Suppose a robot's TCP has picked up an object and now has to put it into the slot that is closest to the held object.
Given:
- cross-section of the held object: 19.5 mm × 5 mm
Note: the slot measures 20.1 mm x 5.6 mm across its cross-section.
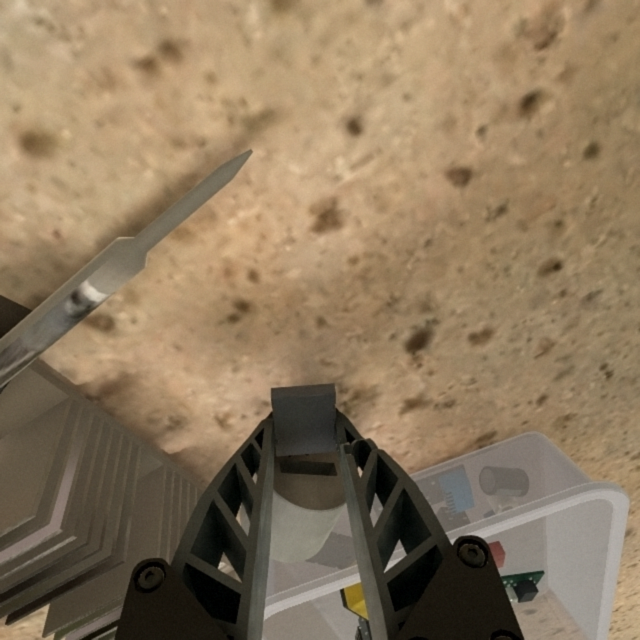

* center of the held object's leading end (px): (306, 454)
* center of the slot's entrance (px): (308, 467)
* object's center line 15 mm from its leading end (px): (304, 422)
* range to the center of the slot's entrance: 16.9 cm
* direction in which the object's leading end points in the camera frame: [0.02, 0.84, 0.54]
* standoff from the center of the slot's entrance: 3.2 mm
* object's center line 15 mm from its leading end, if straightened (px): (320, 423)
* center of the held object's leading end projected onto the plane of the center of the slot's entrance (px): (303, 461)
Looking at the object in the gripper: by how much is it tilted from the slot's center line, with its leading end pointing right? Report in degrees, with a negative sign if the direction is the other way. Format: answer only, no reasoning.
18
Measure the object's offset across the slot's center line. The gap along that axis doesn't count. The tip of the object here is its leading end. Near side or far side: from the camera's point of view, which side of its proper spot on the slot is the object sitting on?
Far side
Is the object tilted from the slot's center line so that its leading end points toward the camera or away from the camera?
away
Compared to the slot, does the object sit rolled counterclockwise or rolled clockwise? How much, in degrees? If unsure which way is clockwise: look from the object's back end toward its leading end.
clockwise, 6°
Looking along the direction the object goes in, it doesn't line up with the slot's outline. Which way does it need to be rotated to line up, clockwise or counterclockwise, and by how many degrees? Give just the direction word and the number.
counterclockwise 6
